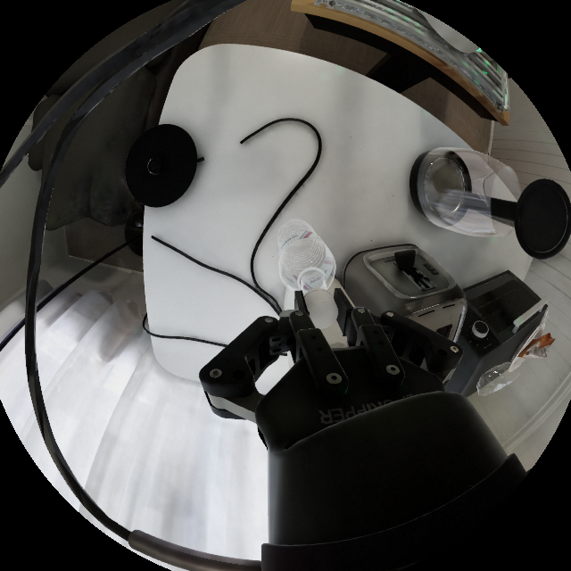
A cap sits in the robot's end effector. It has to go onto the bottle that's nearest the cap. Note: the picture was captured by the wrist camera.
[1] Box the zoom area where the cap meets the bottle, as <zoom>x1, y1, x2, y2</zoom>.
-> <zoom>270, 250, 370, 350</zoom>
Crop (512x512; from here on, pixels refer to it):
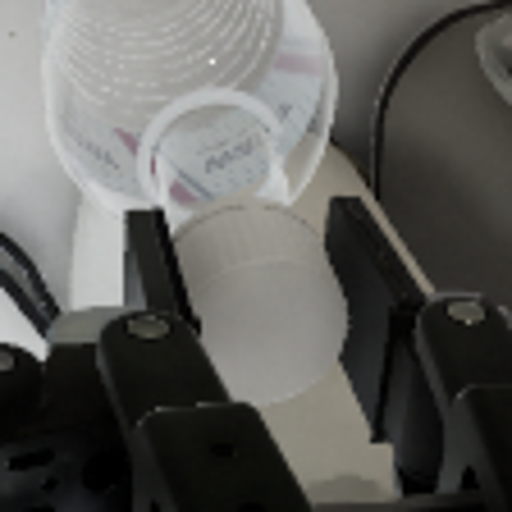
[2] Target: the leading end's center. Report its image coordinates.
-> [240, 272]
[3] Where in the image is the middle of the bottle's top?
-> [227, 203]
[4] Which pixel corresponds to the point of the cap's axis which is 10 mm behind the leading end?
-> [252, 307]
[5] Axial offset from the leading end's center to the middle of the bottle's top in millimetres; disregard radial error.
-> 19.2 mm
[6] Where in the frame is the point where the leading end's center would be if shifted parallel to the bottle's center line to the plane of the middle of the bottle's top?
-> [221, 213]
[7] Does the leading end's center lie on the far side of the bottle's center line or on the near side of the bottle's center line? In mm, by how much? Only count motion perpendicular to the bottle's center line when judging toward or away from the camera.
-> 1.6 mm to the far side
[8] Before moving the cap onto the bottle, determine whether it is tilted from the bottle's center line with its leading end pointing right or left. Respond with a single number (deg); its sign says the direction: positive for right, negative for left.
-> 0
